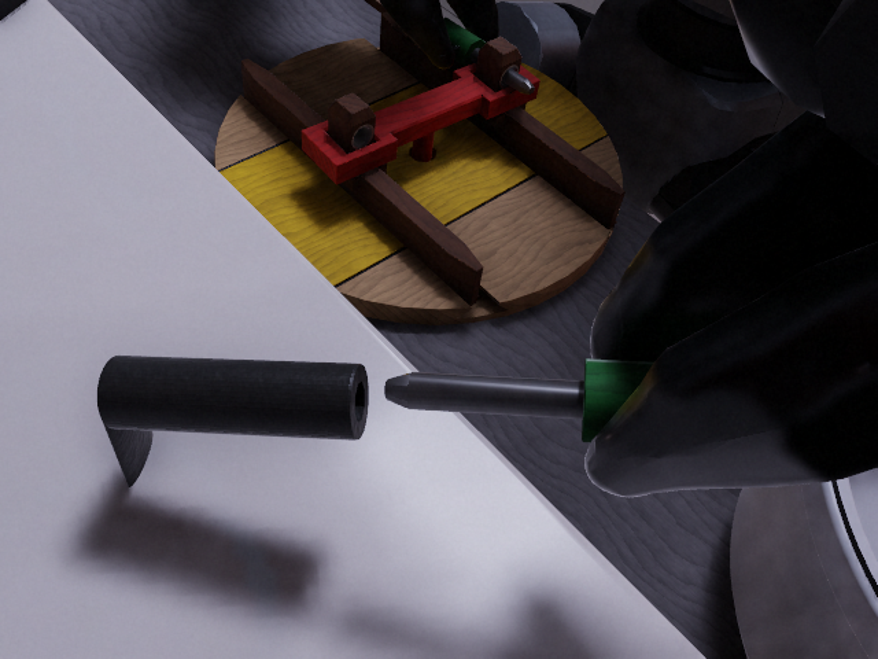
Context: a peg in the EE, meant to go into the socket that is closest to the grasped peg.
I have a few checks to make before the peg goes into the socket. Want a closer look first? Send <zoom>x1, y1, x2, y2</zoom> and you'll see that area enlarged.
<zoom>290, 270, 540, 520</zoom>
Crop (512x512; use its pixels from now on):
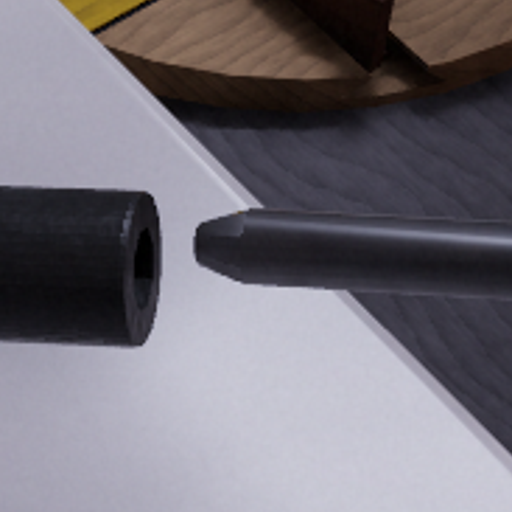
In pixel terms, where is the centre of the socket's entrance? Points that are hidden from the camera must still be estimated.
(143, 269)
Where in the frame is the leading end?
(197, 243)
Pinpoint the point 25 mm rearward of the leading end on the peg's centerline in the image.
(455, 257)
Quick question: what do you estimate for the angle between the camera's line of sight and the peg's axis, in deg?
78°
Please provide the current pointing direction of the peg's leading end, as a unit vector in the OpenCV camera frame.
[-0.99, -0.04, 0.16]
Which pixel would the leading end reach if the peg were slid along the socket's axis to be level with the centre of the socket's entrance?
(132, 240)
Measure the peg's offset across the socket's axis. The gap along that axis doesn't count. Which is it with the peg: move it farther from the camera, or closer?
Move it farther from the camera, 5.1 mm.
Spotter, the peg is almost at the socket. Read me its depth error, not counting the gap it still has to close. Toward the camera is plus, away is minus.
+5.1 mm
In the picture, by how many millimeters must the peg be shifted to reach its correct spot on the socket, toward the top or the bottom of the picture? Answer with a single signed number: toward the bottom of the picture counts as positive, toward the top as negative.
+2.8 mm
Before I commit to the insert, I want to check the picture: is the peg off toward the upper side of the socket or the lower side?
It's off toward the upper side in the picture.
